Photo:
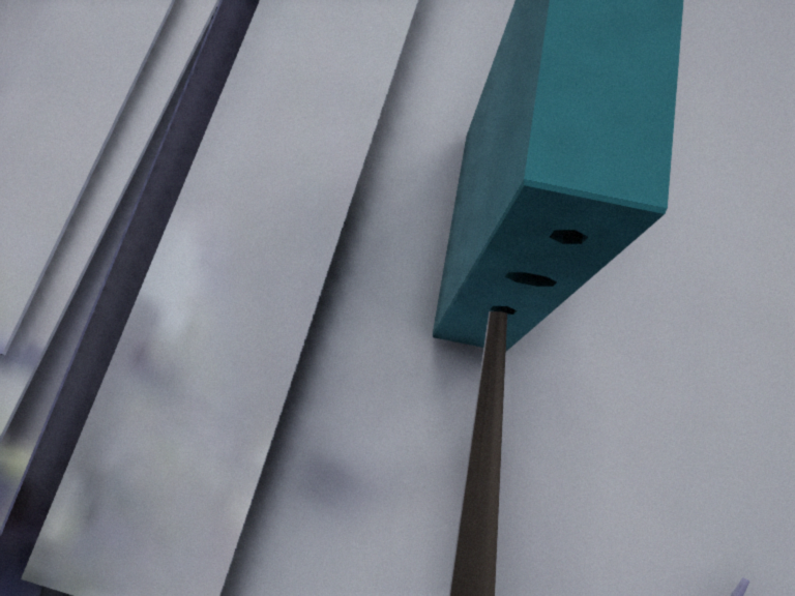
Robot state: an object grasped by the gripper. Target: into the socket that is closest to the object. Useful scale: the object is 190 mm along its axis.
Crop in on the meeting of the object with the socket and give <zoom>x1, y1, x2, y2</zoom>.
<zoom>370, 180, 740, 550</zoom>
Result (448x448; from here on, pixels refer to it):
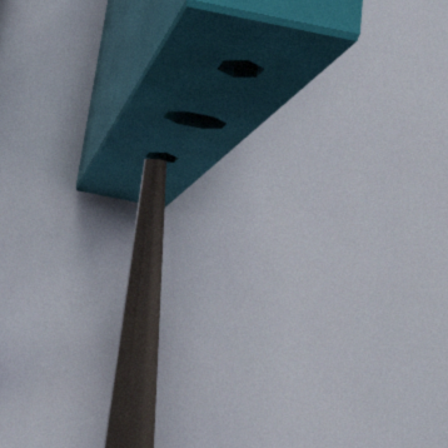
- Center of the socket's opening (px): [194, 120]
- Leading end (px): [155, 160]
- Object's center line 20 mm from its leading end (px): [138, 347]
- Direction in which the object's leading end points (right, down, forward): [0.10, -0.99, 0.08]
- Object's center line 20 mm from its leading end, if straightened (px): [128, 347]
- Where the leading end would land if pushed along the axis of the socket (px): [163, 104]
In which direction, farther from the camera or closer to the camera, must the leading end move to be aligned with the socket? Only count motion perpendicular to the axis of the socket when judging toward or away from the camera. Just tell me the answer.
Farther
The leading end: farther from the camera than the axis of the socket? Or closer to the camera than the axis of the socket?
Closer
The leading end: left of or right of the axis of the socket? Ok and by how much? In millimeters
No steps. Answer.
Left, 3.7 mm
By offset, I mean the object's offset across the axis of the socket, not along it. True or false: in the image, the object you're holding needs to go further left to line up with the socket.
False
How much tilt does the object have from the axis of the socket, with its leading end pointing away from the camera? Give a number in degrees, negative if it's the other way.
-12
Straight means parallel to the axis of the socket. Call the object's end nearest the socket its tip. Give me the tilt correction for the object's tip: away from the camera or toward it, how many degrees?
Away from the camera, 12°
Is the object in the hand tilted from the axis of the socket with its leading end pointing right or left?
Left
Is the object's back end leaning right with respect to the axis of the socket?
Yes
